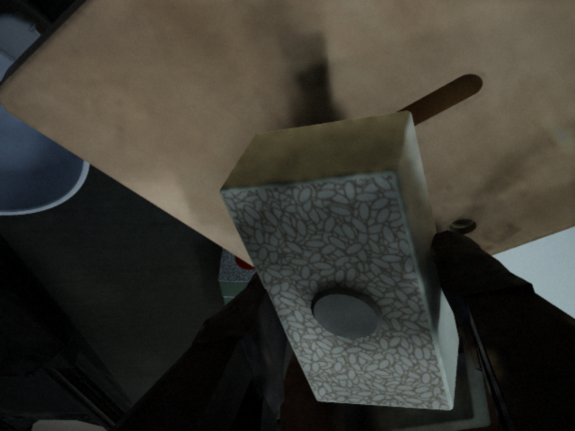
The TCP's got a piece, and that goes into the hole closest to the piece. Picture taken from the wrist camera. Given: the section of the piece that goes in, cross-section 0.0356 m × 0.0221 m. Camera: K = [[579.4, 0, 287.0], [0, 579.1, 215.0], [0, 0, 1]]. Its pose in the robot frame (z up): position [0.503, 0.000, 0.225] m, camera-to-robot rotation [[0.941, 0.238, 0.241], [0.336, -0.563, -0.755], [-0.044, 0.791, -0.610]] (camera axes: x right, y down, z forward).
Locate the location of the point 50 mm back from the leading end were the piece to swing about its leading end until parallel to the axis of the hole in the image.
(291, 284)
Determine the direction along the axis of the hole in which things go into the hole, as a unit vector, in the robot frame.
[0.78, -0.63, 0.00]
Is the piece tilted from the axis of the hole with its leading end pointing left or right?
left
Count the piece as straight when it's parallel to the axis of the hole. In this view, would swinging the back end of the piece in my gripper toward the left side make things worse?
No
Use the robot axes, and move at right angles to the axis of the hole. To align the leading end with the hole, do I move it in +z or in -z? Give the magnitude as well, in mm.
+z, 0.3 mm
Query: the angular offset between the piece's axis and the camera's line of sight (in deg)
40°
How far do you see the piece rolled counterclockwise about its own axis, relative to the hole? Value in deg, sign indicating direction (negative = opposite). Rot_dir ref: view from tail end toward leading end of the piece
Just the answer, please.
-8
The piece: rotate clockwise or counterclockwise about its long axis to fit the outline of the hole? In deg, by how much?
counterclockwise, 8°
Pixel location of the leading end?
(388, 371)
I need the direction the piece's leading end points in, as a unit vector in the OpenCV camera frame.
[0.31, 0.78, 0.55]
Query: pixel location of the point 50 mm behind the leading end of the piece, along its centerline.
(340, 226)
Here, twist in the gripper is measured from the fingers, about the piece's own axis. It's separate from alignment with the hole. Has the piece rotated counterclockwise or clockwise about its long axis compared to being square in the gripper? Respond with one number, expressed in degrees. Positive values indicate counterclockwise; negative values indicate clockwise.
-12
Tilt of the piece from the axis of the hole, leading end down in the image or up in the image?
down
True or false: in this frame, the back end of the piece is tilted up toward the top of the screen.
True
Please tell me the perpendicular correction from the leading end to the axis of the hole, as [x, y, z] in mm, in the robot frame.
[-0.1, -0.2, 0.3]
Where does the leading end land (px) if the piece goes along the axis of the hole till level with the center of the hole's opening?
(403, 384)
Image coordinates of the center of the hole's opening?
(402, 385)
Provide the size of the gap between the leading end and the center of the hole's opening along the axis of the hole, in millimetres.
10.4 mm
